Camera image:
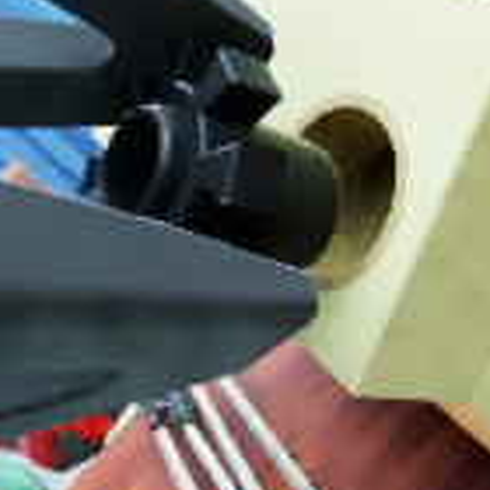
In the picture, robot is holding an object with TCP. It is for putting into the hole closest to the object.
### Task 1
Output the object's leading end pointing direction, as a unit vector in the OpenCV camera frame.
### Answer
[0.72, 0.28, 0.63]

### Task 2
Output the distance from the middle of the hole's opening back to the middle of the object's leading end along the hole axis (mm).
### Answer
3 mm

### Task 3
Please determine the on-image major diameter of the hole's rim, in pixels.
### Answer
176 px

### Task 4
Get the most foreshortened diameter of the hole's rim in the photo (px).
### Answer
118 px

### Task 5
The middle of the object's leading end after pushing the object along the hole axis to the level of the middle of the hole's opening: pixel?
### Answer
(318, 215)

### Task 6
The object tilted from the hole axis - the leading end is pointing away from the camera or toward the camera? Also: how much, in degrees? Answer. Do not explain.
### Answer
toward, 1°

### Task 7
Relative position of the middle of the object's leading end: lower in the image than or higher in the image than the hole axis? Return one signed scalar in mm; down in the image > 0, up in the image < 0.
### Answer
+3

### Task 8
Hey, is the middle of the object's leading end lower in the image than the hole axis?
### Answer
yes

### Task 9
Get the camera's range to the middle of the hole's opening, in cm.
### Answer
8.3 cm

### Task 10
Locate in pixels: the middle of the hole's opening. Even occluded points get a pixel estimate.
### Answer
(331, 189)

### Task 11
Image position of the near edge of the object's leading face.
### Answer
(344, 224)

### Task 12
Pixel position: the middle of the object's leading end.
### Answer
(300, 210)
